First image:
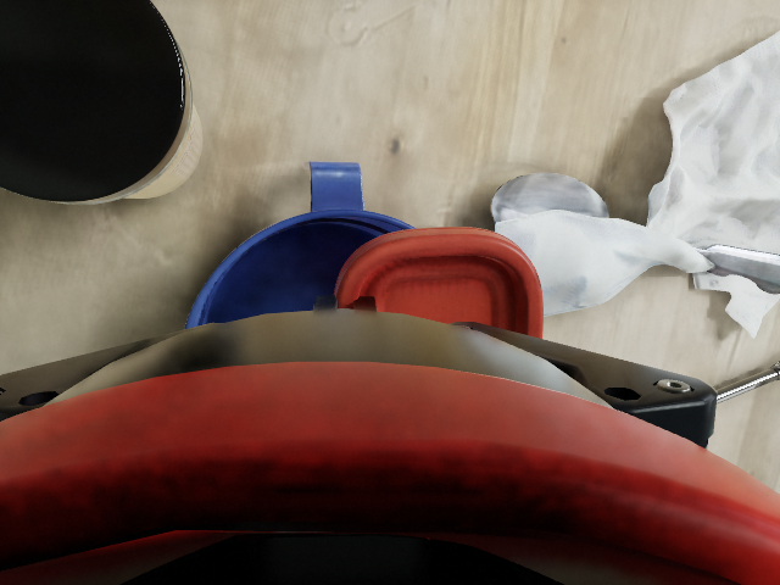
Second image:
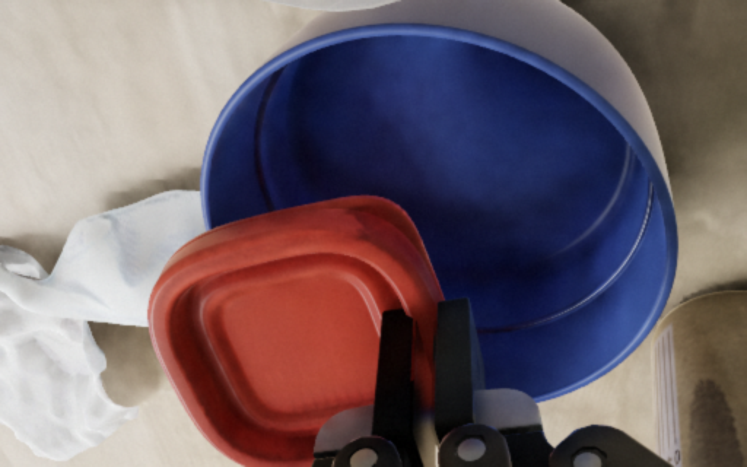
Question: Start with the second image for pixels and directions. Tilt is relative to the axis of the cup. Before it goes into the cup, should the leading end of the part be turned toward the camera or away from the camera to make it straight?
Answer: toward

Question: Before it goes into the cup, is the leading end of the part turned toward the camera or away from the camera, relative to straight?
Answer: away

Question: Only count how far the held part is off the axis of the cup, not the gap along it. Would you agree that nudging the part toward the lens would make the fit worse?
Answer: No

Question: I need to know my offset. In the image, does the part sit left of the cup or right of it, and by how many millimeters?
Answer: Left of it, 16 mm

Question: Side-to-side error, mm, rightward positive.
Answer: -16 mm

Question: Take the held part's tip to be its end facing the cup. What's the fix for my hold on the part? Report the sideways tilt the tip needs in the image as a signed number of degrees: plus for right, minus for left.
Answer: 5°
